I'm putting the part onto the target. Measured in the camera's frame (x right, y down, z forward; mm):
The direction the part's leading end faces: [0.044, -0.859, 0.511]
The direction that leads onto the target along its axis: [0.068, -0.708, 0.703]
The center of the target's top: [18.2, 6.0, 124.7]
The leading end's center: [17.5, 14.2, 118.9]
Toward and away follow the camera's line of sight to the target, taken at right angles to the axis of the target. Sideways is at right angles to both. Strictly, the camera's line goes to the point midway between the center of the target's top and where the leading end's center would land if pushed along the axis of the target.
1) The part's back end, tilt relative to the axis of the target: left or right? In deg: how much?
1° left
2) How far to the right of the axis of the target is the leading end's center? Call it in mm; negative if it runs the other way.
-0.2
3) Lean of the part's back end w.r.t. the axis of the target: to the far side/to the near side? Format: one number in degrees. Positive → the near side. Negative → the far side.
-14
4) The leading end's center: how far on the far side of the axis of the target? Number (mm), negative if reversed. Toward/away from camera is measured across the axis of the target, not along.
1.6
